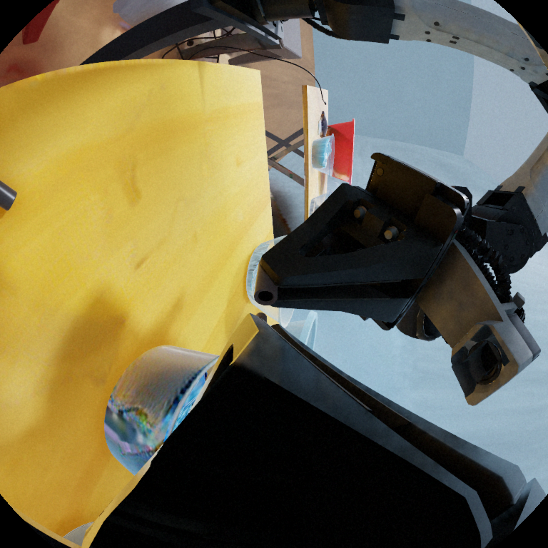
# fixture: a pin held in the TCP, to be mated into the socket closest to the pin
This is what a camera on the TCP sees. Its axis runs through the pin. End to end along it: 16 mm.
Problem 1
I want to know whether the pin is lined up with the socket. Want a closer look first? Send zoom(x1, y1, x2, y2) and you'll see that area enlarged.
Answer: zoom(210, 250, 310, 350)
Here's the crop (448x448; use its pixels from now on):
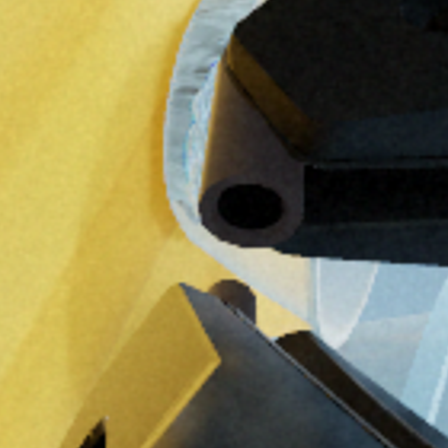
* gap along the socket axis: 2.1 mm
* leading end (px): [230, 302]

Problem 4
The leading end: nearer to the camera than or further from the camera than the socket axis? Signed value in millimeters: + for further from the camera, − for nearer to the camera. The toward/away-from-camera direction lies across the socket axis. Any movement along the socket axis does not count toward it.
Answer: 9.0

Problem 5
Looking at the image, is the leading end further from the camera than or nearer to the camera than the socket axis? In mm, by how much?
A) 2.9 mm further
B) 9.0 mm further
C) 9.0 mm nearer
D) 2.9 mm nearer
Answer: B
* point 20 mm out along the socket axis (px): [231, 413]

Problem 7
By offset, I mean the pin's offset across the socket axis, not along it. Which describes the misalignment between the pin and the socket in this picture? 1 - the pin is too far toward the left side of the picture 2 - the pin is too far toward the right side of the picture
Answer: 1

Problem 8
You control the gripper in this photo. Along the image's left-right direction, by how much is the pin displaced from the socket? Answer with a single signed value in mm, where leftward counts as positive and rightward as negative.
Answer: +0.9 mm
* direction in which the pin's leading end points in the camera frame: [0.01, -0.31, 0.95]
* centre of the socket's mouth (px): [249, 212]
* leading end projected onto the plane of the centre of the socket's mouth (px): [231, 284]

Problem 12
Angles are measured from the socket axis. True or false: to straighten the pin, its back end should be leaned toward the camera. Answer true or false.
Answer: false

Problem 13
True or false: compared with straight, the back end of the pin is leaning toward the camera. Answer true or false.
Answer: true
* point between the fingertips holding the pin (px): [215, 371]
